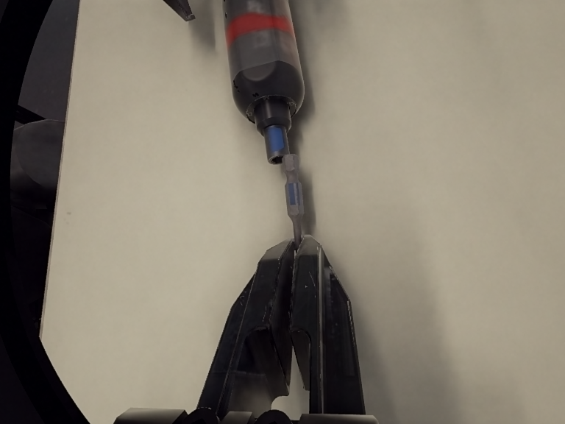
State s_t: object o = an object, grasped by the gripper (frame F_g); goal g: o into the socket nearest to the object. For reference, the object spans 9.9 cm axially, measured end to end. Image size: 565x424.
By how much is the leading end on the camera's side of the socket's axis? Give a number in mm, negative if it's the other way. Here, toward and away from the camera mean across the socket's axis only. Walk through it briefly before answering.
Leading end at x=289, y=155, socket at x=279, y=160
Gap along the axis ≈ 0.8 mm
Pushed straight in, it lands at x=289, y=153
Its miss has a component of 4.8 px toward the camera
Scale that way ≈ 0.95 px/mm
Offset = 4.8 / 0.95 = 5.1 mm
So: 5.1
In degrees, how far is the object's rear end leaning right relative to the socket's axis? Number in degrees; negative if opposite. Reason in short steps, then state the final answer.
Leading end at x=289, y=155
30 mm back along its center line: x=296, y=224
If it were straight, that would be at x=301, y=223
The difference has a component of 4.0 px left
At about 2.41 px/mm, that's 4.0 / 2.41 = 1.7 mm
Its rear end leans asin(1.7 / 30) = 3° that way, so its leading end points right
So: -3
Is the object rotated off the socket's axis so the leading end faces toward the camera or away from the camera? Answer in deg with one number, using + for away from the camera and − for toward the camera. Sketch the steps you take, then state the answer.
If it were straight, the object would be seen about 66° from end-on
It's seen about 77° from end-on
Its rear end leans 77 - 66 = 11° away from the camera, so its leading end points toward the camera
So: -11
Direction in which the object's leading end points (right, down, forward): [-0.10, -0.99, 0.02]
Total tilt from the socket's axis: 12°
